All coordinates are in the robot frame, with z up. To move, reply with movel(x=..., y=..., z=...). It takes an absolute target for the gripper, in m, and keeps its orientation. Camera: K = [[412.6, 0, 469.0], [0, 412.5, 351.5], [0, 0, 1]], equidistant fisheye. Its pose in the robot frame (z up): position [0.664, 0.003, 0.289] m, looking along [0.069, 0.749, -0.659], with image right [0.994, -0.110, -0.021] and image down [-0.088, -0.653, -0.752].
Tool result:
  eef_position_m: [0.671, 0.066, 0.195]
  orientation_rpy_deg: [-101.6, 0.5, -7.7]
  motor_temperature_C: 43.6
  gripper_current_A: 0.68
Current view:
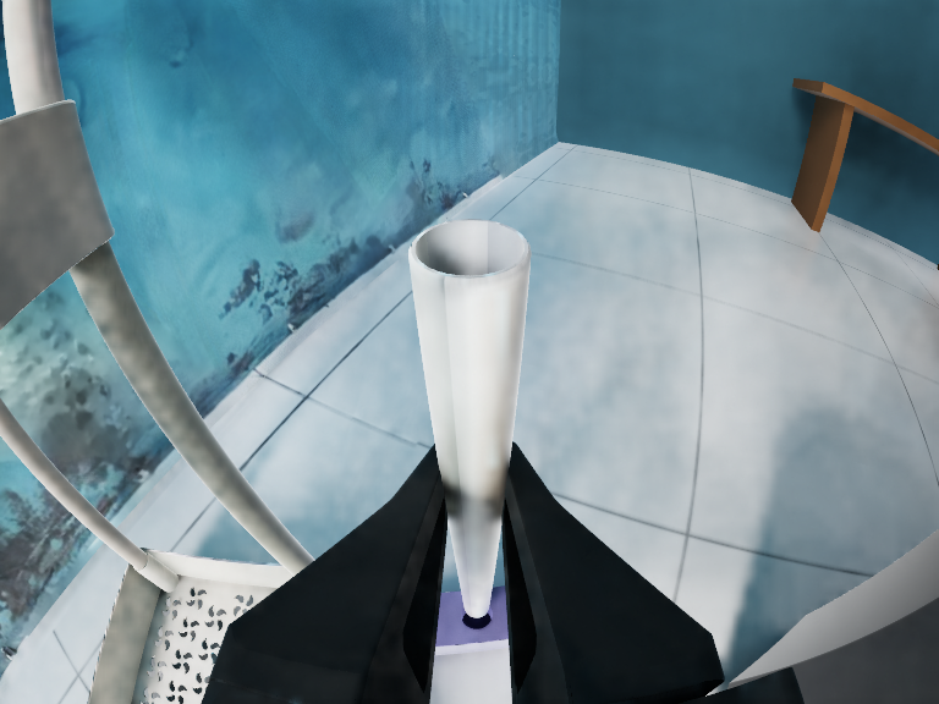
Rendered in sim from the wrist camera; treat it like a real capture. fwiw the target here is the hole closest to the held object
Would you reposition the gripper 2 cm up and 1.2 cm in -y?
movel(x=0.671, y=0.054, z=0.215)

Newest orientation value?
[-101.6, 0.5, -7.7]
